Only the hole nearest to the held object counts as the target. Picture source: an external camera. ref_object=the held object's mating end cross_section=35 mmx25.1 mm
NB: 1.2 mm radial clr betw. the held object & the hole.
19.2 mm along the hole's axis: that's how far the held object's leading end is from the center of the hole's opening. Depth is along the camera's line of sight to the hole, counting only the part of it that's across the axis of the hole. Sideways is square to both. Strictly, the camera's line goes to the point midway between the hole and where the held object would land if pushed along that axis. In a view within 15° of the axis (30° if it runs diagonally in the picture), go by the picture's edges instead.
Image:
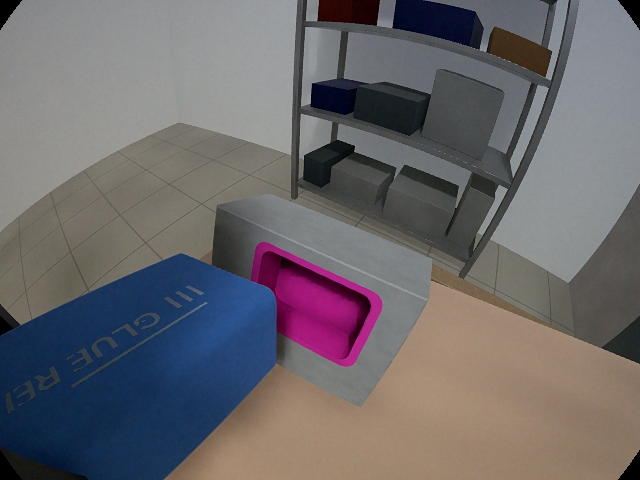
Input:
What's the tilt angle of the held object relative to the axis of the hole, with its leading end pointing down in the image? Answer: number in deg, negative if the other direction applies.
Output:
0
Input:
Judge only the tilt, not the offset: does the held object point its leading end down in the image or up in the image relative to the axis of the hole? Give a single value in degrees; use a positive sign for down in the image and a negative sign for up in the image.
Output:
0
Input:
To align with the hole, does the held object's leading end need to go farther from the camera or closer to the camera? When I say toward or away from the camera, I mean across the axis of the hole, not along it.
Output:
Closer
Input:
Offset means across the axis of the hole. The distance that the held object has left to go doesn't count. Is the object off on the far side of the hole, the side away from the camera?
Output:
Yes
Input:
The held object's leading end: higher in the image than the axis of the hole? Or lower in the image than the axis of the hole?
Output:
Higher
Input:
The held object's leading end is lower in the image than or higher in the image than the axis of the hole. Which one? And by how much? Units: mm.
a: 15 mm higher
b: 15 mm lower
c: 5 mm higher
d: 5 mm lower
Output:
a
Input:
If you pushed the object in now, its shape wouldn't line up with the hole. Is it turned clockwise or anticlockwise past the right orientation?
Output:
It's turned anticlockwise past it.
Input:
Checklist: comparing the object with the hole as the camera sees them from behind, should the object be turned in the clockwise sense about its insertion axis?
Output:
Yes
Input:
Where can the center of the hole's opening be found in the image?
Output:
[304, 308]
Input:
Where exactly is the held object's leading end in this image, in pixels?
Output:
[228, 305]
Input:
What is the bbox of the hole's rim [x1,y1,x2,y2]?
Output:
[252, 247, 374, 362]
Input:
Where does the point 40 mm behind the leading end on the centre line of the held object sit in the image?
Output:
[103, 389]
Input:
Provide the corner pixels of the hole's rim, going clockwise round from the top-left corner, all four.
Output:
[263, 247], [374, 299], [344, 362], [252, 312]
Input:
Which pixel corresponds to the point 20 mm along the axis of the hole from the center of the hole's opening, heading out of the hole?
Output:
[269, 343]
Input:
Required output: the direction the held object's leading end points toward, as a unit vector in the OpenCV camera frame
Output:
[0.41, -0.27, 0.87]
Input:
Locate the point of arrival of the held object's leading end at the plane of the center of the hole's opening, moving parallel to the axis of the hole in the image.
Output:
[268, 278]
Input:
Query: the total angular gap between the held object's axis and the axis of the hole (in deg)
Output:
1 degree
